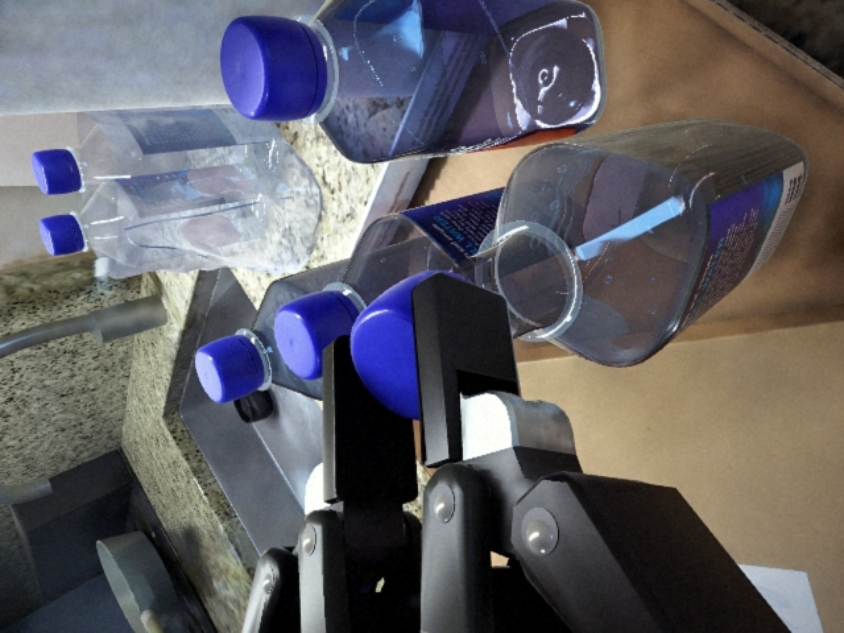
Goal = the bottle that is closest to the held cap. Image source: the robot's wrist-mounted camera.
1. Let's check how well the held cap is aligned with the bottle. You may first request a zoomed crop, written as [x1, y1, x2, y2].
[330, 210, 590, 470]
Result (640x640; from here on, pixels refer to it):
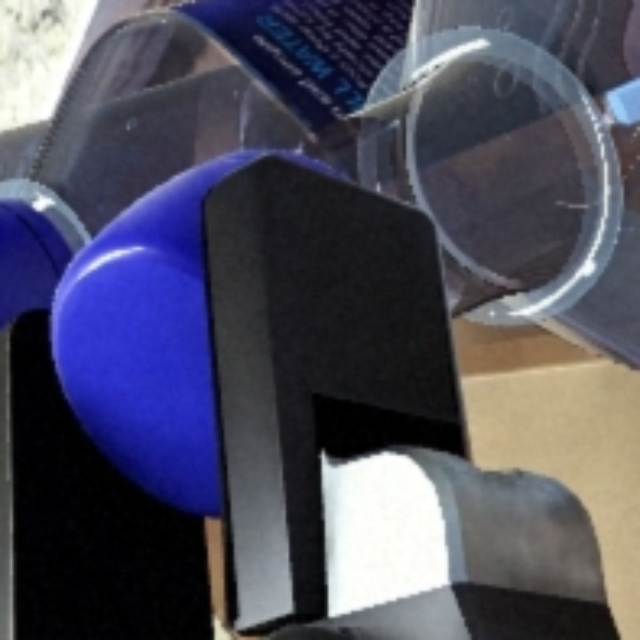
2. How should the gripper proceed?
Swing the held cap's rear end 10° toward the top of the picture and 7° to the far side, pivoting on its leading end. Shift the held cap 1.5 mm toward the top of the picture and 6.1 mm to the near side. Then slide it straight on.
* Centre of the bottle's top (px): (373, 229)
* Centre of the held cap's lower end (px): (294, 282)
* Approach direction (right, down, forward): [0.69, -0.30, 0.66]
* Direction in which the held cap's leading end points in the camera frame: [0.53, -0.42, 0.74]
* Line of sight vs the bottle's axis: 43°
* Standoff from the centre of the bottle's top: 7.2 mm
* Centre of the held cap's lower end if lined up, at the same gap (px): (327, 250)
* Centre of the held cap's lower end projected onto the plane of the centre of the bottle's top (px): (340, 261)
